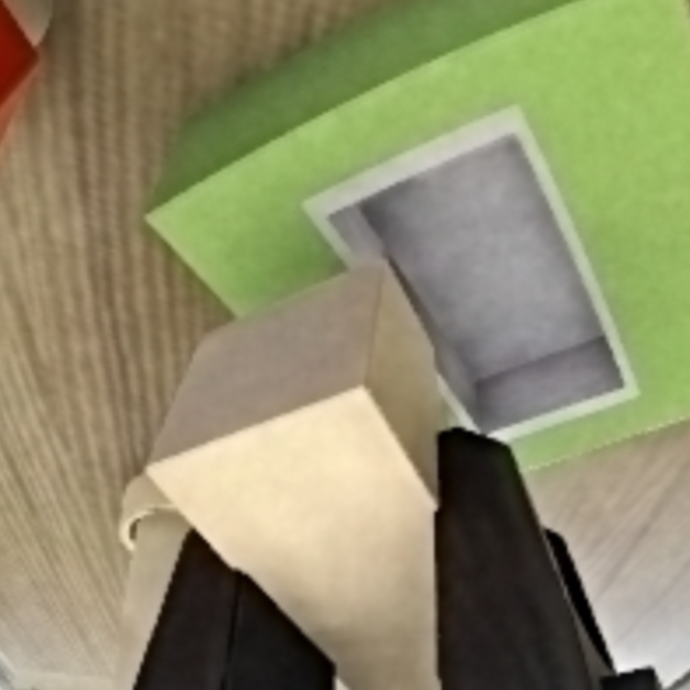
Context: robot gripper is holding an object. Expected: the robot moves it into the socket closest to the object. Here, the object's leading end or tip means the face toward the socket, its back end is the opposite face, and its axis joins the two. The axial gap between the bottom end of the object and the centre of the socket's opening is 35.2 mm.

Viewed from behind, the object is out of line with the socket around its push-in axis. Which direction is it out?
Clockwise
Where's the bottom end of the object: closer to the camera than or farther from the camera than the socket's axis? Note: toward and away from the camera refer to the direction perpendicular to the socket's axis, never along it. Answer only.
Closer
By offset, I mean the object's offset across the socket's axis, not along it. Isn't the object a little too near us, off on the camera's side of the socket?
Yes
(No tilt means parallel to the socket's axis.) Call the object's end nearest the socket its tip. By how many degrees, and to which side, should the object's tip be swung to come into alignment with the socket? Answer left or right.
4 degrees, left
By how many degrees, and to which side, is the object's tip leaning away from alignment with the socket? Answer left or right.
4 degrees, right
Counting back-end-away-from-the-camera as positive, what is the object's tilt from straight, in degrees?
-12 degrees
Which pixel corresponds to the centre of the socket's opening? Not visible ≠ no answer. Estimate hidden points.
[497, 309]
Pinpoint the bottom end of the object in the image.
[389, 454]
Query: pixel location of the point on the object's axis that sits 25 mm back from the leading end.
[375, 578]
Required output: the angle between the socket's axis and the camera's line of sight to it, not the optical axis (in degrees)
42 deg
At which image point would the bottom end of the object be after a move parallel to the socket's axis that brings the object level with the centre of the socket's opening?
[384, 308]
